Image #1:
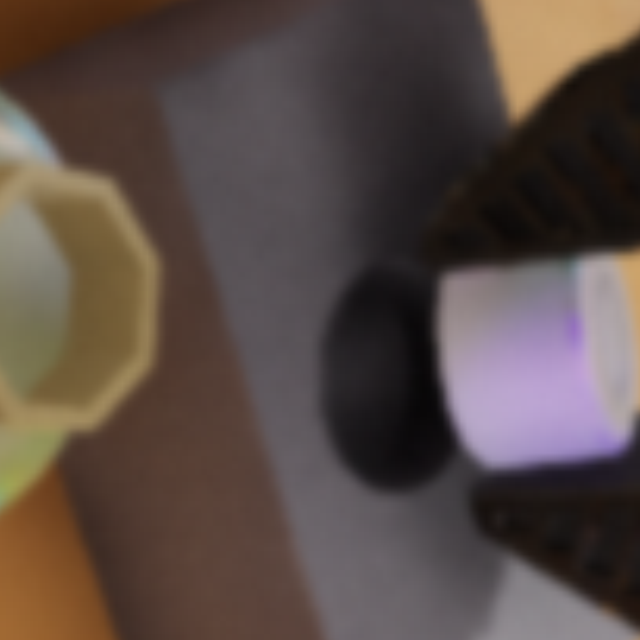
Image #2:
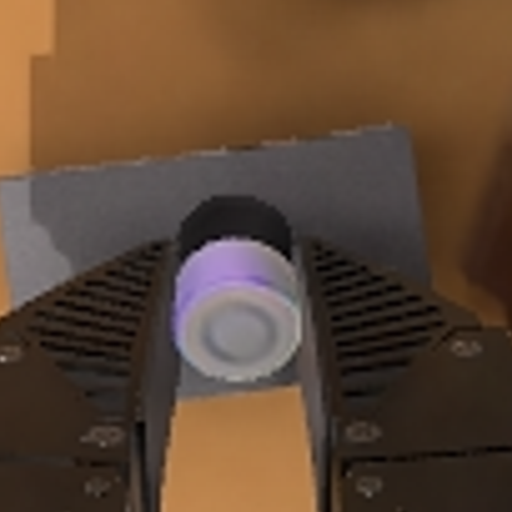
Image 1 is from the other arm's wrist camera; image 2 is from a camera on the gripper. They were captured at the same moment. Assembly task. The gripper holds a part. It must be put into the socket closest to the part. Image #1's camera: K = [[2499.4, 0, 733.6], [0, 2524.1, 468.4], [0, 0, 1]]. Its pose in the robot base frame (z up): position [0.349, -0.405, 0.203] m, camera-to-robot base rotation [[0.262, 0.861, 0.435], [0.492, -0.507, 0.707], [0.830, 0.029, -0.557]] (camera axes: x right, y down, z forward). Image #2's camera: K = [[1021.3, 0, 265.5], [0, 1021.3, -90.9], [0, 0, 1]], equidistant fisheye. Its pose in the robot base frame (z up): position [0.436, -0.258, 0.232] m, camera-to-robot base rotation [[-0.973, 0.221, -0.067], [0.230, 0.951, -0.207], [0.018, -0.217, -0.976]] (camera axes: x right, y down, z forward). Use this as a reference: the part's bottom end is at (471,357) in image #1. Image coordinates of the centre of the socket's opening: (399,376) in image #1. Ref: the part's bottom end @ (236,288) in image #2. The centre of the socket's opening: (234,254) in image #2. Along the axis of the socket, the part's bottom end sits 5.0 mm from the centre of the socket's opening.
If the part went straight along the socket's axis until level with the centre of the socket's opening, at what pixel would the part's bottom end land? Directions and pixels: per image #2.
(236,284)
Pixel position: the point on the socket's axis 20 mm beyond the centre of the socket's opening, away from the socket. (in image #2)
(233,268)
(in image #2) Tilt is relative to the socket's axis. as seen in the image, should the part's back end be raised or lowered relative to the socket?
it should be raised.
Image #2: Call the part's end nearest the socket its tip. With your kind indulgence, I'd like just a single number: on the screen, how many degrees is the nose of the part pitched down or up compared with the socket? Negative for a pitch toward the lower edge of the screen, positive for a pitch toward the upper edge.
+23.0°
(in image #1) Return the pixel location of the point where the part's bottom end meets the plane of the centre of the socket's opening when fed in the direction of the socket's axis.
(434,357)
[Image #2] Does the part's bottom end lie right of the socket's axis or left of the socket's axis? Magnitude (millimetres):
right, 0.4 mm
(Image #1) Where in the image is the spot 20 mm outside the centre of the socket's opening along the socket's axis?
(552,378)
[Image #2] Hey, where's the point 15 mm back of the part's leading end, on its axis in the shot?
(237,331)
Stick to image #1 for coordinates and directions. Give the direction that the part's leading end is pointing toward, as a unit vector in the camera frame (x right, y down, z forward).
[-0.97, 0.11, 0.21]
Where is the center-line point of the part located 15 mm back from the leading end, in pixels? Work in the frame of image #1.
(611,340)
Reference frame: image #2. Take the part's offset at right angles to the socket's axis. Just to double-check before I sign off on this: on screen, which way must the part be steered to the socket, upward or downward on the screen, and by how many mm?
Upward, 5.9 mm
